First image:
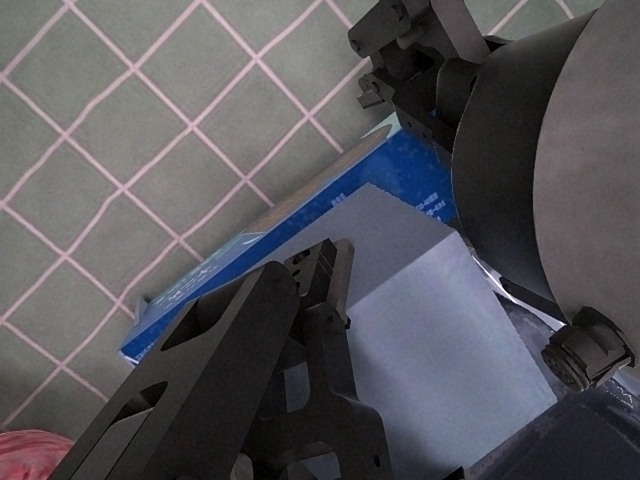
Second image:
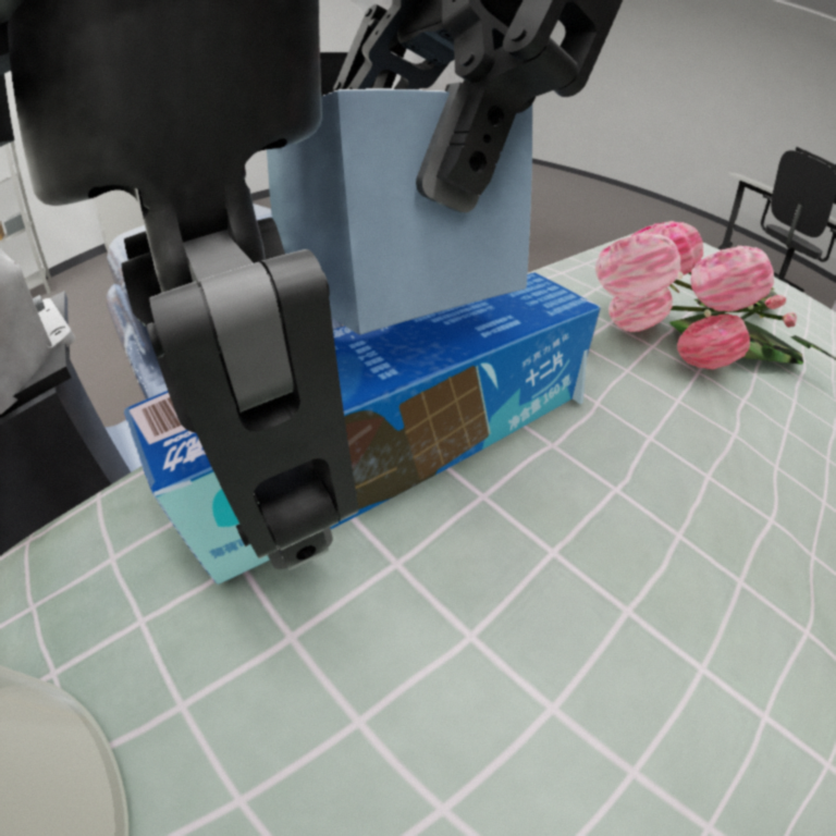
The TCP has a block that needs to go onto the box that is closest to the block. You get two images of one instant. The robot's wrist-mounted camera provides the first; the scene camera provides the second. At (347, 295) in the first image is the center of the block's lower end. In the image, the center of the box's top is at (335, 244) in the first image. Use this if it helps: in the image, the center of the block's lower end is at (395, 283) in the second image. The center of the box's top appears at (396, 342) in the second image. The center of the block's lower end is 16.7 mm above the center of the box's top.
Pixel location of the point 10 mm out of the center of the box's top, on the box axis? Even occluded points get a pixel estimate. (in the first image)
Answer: (340, 249)
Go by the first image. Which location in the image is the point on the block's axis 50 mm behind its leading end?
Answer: (389, 355)
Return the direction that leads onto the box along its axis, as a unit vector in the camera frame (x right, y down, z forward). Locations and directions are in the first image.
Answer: [-0.17, -0.19, 0.97]
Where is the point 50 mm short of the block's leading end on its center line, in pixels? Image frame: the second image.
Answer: (387, 159)
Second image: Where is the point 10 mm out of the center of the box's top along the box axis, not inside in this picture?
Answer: (395, 320)
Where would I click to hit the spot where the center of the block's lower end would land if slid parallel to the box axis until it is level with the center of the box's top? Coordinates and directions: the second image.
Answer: (395, 319)
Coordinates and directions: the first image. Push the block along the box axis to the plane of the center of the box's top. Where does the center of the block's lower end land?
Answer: (339, 284)
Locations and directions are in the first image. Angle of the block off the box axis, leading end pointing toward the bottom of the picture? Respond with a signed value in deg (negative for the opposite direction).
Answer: -6
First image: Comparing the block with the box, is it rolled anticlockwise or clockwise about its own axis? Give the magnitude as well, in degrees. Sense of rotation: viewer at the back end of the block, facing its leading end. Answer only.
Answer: Clockwise, 1°
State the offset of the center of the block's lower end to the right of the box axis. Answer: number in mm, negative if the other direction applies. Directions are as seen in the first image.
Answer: +2
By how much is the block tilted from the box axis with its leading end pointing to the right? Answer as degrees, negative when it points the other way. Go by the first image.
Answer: -3
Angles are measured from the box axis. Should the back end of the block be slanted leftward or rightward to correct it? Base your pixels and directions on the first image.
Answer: It should be slanted leftward.
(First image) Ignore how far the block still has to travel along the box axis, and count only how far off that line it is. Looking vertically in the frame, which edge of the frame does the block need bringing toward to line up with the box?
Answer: The top edge
